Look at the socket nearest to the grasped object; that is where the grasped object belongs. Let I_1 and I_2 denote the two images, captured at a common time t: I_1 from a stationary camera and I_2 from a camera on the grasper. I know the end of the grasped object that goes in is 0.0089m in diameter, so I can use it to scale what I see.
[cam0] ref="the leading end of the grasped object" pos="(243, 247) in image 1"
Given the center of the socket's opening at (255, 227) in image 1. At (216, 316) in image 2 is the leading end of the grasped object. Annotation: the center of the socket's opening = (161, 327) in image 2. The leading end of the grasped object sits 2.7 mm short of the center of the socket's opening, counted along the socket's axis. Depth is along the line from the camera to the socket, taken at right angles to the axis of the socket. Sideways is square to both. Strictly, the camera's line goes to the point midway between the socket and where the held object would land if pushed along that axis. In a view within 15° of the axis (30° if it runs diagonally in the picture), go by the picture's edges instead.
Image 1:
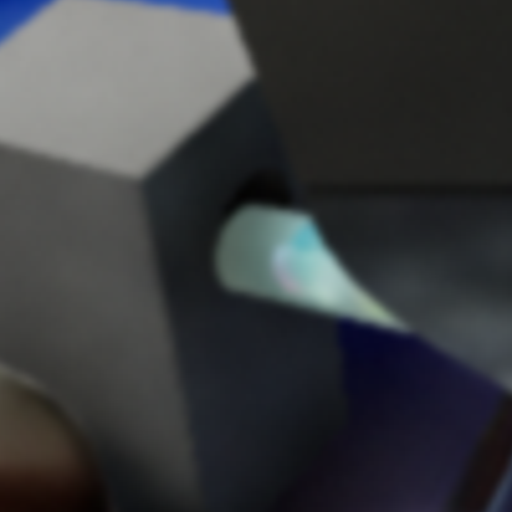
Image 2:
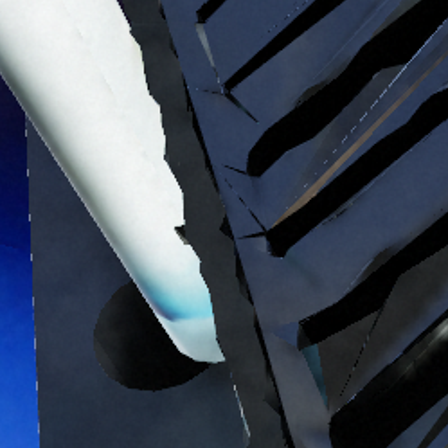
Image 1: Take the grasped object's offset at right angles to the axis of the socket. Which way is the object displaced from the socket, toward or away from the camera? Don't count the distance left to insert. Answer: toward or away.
toward
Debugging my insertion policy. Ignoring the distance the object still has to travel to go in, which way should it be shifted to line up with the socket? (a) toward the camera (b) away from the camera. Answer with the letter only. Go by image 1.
b
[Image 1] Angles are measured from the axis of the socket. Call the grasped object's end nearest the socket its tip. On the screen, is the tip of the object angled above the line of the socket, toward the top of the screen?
No
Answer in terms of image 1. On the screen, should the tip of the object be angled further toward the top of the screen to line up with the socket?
Yes
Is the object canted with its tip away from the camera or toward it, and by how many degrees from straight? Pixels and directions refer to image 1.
Tip away from the camera, 3.5°
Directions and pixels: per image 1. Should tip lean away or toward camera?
toward
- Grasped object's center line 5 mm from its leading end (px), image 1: (287, 257)
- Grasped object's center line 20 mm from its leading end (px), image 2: (147, 195)
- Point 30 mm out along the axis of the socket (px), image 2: (38, 117)
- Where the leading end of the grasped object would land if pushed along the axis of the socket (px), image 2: (225, 332)
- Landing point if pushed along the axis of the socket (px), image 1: (220, 241)
